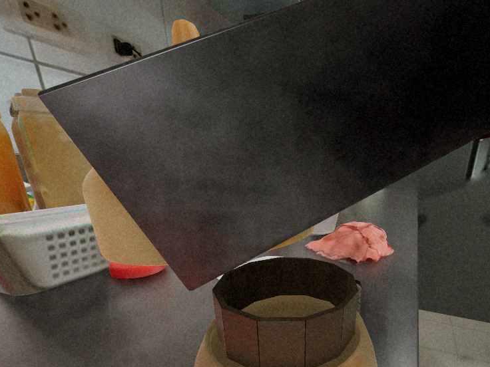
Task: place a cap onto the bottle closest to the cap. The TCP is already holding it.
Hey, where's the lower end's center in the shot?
[223, 238]

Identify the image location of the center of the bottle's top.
[288, 281]

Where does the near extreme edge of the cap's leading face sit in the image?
[206, 264]

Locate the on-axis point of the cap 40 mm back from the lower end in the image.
[185, 30]

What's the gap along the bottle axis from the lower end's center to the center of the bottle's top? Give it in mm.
12.3 mm

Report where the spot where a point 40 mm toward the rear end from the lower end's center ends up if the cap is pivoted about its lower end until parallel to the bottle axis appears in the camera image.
[201, 21]

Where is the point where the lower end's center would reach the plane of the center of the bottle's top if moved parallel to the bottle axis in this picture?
[228, 286]

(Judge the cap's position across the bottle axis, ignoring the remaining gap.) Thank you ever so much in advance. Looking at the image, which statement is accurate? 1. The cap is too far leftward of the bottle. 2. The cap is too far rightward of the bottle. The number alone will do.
1

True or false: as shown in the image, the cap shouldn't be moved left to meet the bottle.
True

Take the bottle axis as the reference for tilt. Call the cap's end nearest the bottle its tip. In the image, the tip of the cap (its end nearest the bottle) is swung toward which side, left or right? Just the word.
right

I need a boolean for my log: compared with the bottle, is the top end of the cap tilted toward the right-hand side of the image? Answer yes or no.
no

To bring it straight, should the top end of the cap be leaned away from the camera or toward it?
Lean it 6 degrees toward the camera.

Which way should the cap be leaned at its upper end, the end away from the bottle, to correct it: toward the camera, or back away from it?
Toward the camera
